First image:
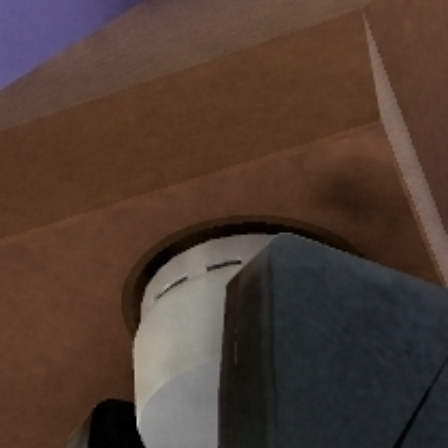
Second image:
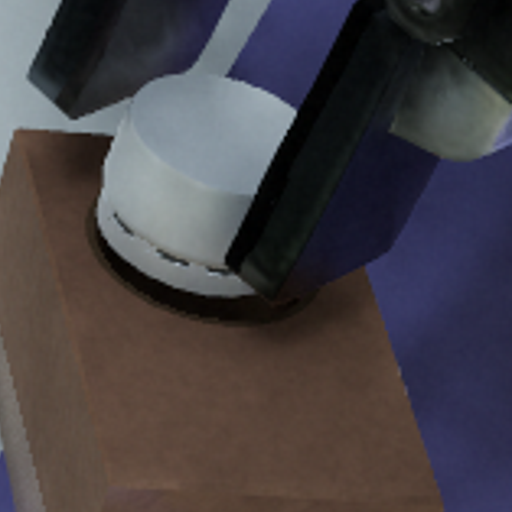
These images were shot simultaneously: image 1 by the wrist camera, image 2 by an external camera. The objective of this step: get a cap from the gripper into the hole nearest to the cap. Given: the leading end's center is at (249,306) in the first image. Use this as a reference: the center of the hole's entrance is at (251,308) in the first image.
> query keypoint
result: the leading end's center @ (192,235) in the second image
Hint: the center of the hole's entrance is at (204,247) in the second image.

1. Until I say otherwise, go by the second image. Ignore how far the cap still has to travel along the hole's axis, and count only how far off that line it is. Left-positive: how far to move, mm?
-1.6 mm

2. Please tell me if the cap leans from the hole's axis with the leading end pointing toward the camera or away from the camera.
toward
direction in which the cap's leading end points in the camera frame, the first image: [-0.09, -0.74, 0.66]
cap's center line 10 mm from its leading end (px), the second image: (219,159)
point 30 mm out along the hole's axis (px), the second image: (276,19)
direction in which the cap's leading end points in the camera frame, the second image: [-0.26, 0.79, 0.55]
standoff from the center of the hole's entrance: 0.12 cm
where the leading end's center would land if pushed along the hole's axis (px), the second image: (189,244)
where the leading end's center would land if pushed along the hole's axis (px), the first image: (249,297)

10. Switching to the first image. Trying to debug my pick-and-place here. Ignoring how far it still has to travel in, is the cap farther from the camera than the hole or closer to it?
Closer

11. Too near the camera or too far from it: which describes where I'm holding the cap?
Too near the camera.

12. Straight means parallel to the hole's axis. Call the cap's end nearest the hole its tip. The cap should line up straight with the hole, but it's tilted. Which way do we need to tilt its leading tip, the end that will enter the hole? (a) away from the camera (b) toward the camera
a

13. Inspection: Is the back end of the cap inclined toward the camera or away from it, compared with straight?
The back end is inclined 2° away from the camera.
